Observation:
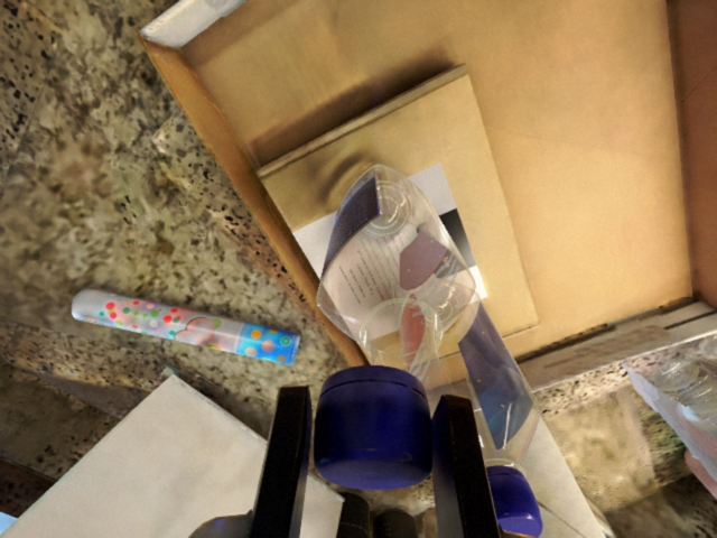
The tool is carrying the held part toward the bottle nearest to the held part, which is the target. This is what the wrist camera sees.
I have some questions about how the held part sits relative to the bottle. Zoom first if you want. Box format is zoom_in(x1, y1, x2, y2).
zoom_in(290, 250, 530, 490)
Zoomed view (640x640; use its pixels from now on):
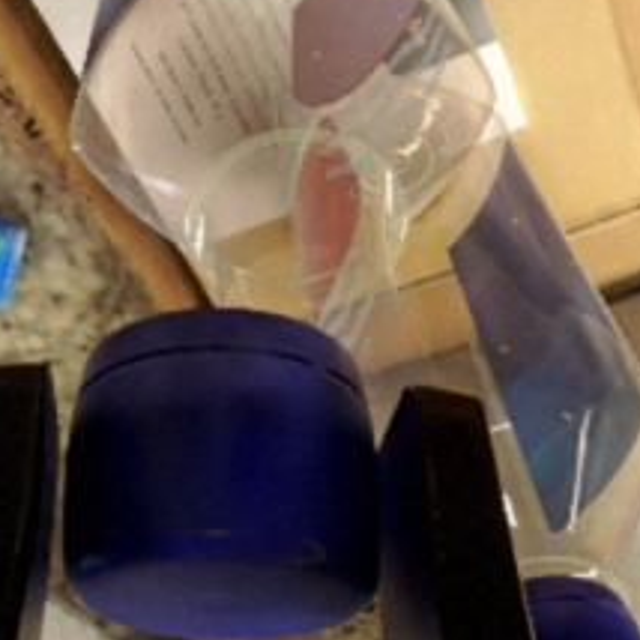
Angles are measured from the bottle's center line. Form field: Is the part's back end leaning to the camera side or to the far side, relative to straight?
The back end leans 17° to the far side.
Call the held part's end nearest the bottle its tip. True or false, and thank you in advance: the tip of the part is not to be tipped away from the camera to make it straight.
False
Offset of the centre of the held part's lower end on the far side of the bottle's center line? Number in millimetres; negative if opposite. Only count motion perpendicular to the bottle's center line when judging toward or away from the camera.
-7.6
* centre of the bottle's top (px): (309, 318)
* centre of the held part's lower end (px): (220, 375)
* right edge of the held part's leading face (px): (361, 373)
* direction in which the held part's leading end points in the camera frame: [0.03, -0.70, 0.71]
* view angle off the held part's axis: 64 degrees
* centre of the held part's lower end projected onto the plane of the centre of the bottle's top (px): (218, 277)
